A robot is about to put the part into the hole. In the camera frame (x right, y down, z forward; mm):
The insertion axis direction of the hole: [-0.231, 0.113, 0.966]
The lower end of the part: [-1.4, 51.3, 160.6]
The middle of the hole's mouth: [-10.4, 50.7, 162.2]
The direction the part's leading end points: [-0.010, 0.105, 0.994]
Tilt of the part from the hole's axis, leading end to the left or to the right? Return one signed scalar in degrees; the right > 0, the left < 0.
13

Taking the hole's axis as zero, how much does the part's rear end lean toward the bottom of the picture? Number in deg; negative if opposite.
1

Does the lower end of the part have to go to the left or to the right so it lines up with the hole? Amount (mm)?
left, 8.4 mm

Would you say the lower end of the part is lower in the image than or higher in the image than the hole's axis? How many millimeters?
lower, 0.8 mm
